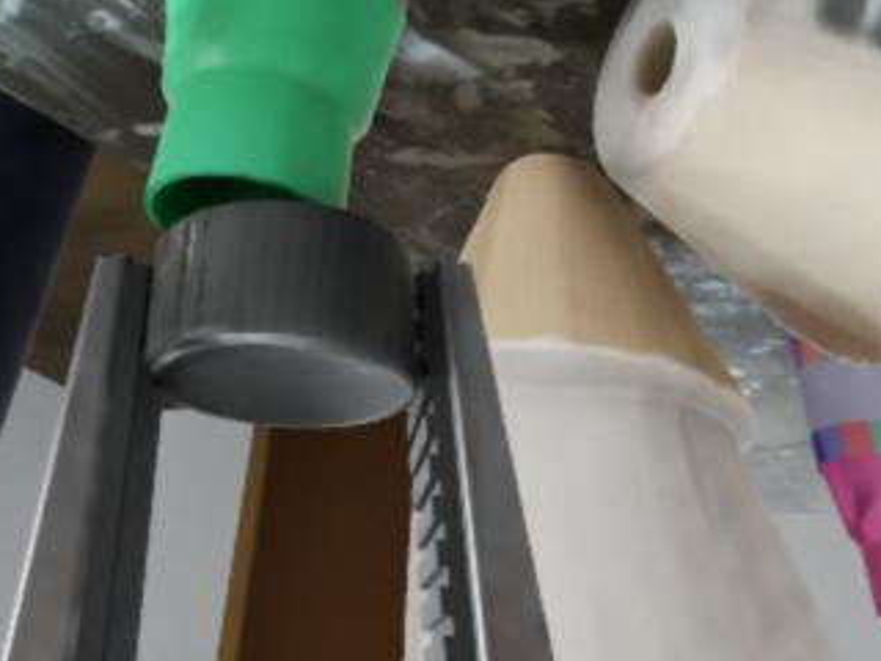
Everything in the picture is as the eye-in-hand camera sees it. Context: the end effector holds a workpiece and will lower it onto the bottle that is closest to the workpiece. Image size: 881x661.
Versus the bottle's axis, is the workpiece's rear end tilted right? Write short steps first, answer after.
Leading end at (284, 260)
10 mm back along its center line: (281, 332)
If it were straight, that would be at (272, 331)
The difference has a component of 8.4 px right
At about 7.62 px/mm, that's 8.4 / 7.62 = 1.1 mm
Its rear end leans asin(1.1 / 10) = 6° that way, so its leading end points left
So: yes
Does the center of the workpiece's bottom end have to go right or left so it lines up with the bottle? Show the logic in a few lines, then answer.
Leading end at (284, 260), bottle at (241, 222)
Gap along the axis ≈ 2.8 mm
Pushed straight on, it lands at (286, 242)
Its miss has a component of 47.9 px right
Scale that way ≈ 7.14 px/mm
Offset = 47.9 / 7.14 = 6.7 mm
So: left
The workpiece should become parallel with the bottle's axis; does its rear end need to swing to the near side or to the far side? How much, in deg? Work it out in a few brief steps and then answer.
If it were straight, the workpiece would be seen about 66° from end-on
It's seen about 66° from end-on
Its rear end leans 66 - 66 = 0°
So: 0°
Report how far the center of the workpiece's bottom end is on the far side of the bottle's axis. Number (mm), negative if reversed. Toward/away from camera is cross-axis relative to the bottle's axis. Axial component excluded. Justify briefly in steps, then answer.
Leading end at (284, 260), bottle at (241, 222)
Gap along the axis ≈ 2.8 mm
Pushed straight on, it lands at (286, 242)
Its miss has a component of 10.5 px to the far side
Scale that way ≈ 3.1 px/mm
Offset = 10.5 / 3.1 = 3.4 mm
So: 3.4
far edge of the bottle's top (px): (236, 263)
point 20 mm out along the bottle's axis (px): (213, 368)
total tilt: 6°
